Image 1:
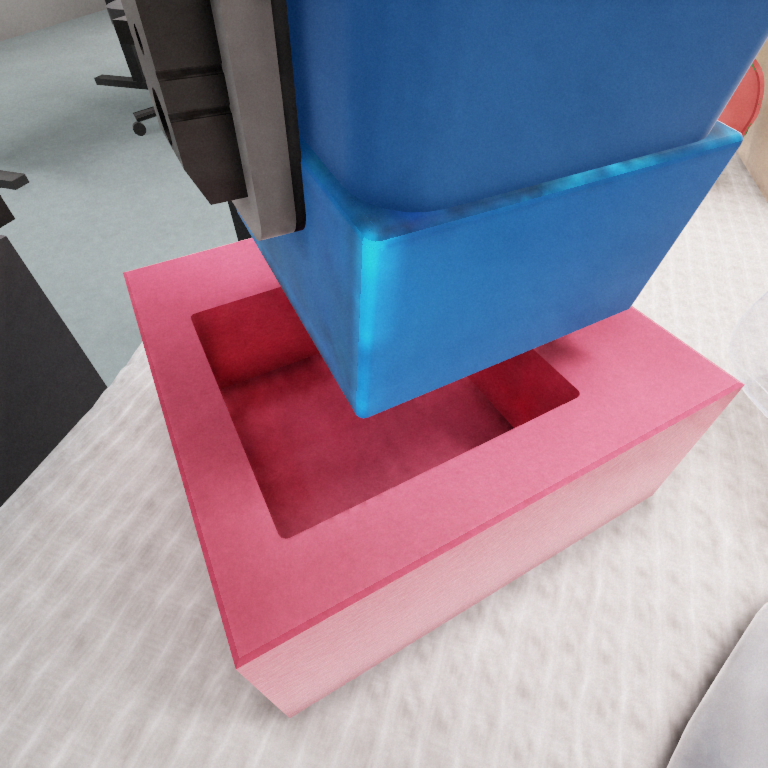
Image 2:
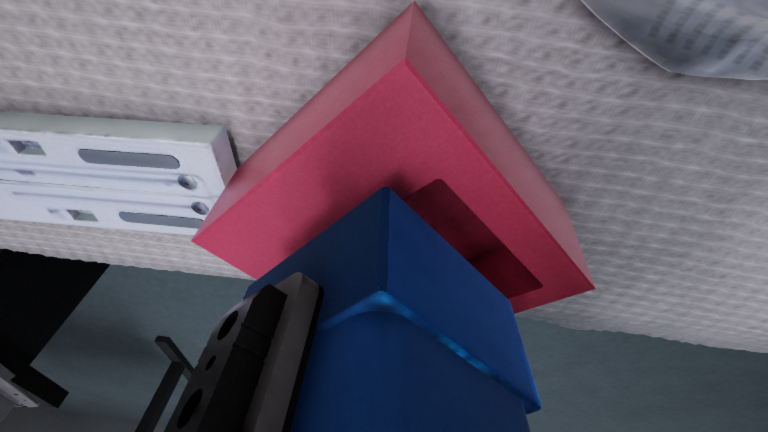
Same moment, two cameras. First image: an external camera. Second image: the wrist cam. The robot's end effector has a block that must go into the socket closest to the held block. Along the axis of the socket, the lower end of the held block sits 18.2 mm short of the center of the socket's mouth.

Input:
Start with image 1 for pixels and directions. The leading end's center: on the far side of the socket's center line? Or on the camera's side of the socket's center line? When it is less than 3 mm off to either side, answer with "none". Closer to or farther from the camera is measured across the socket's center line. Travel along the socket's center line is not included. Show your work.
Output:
Image 1: leading end at (424, 255), socket at (369, 351)
Image 2: leading end at (379, 295), socket at (420, 272)
Let g be the gap along the axis, d the offset away from image 1's camera, and s the offset to the right in image 1
s ≈ 12.4 mm
In image 1 it looks 20.7 mm out along the axis: 0.72 g + 0.69 d - 0.05 s = 20.7
In image 2 it looks -13.9 mm across the axis (right is positive): -0.99 d - 0.17 s = -13.9
Solving: g = 18.2 mm, d = 11.9 mm
=> Far side
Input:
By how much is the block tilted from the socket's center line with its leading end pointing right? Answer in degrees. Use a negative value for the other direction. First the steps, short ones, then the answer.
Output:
Leading end at (424, 255)
30 mm back along its center line: (449, 112)
If it were straight, that would be at (433, 105)
The difference has a component of 14.5 px right
At about 5.81 px/mm, that's 14.5 / 5.81 = 2.5 mm
Its tail end leans asin(2.5 / 30) = 5° that way, so its leading end points left
=> -5
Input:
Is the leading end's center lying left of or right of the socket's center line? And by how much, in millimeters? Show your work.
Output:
Leading end at (424, 255), socket at (369, 351)
Gap along the axis ≈ 18.2 mm
Pushed straight in, it lands at (420, 318)
Its miss has a component of 51.1 px right
Scale that way ≈ 4.13 px/mm
Offset = 51.1 / 4.13 = 12.4 mm
=> Right, 12.4 mm
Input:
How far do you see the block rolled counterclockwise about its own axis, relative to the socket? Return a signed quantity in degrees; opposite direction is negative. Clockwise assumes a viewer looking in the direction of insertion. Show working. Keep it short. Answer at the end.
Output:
Across its leading end, its midline runs from (286, 296) to (536, 221)
Matched to the socket, that would run from (286, 296) to (536, 222)
So it's rolled about 0°
=> 0
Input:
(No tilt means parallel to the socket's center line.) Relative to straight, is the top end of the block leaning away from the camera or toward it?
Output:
It leans 6 degrees toward the camera.
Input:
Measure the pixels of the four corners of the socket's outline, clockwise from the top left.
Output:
(189, 315), (418, 244), (583, 394), (281, 542)
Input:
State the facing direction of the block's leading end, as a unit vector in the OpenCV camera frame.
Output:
[-0.07, 0.59, 0.80]
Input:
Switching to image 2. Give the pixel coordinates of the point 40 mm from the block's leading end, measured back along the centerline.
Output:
(373, 420)
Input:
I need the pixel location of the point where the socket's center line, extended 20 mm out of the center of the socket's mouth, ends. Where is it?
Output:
(419, 318)
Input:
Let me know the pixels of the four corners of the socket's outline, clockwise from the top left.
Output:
(300, 259), (439, 176), (544, 286), (409, 331)
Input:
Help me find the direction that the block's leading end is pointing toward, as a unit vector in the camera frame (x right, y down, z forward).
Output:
[0.03, -0.63, 0.78]
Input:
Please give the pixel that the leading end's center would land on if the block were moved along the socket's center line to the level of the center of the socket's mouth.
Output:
(384, 254)
